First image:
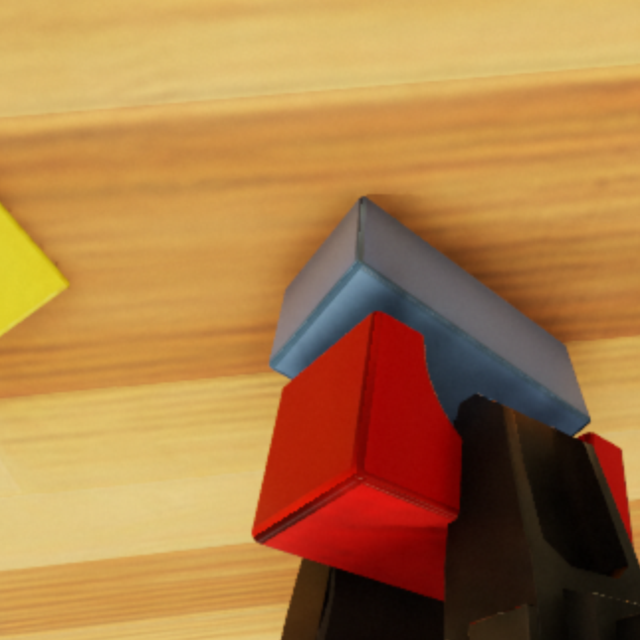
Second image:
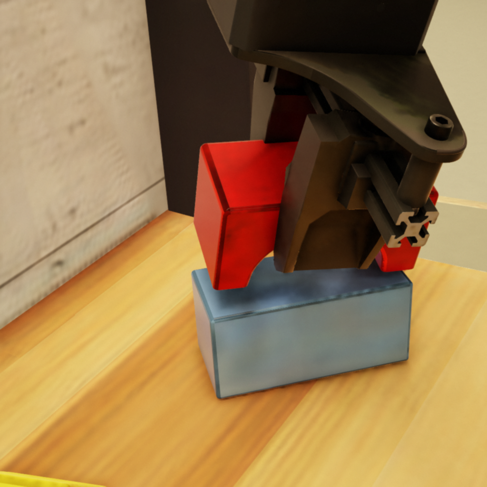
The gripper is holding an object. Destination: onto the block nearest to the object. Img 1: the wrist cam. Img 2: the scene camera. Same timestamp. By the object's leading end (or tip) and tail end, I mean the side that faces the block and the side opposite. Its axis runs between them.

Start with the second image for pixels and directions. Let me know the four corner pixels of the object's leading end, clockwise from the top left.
[192, 220], [380, 204], [415, 269], [213, 291]
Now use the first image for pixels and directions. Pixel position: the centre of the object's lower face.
[462, 420]
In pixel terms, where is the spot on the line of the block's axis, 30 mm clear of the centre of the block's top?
[450, 511]
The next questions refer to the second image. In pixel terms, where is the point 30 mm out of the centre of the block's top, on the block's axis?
[296, 184]
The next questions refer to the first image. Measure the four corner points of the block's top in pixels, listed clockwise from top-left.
[357, 258], [595, 422], [501, 499], [264, 368]
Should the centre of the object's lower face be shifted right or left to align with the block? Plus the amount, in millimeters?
3.8 mm left
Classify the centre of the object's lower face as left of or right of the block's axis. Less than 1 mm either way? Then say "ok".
Right
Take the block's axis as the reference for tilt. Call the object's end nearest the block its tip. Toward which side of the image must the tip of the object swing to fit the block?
Left
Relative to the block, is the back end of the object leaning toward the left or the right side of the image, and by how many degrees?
Toward the left side, 7 degrees
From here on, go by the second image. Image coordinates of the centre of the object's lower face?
[302, 244]
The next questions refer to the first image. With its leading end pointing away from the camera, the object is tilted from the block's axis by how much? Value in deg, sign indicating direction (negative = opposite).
-15
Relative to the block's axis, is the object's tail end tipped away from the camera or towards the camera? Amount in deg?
15° away
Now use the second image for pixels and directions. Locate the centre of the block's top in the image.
[299, 275]
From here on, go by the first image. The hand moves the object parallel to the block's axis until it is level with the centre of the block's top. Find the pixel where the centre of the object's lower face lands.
[458, 392]
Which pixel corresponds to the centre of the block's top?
[440, 397]
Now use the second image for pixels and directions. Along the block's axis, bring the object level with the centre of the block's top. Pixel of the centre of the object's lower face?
[303, 269]
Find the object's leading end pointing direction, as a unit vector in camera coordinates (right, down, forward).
[-0.11, 0.72, 0.68]
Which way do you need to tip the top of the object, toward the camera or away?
away
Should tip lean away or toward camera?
toward
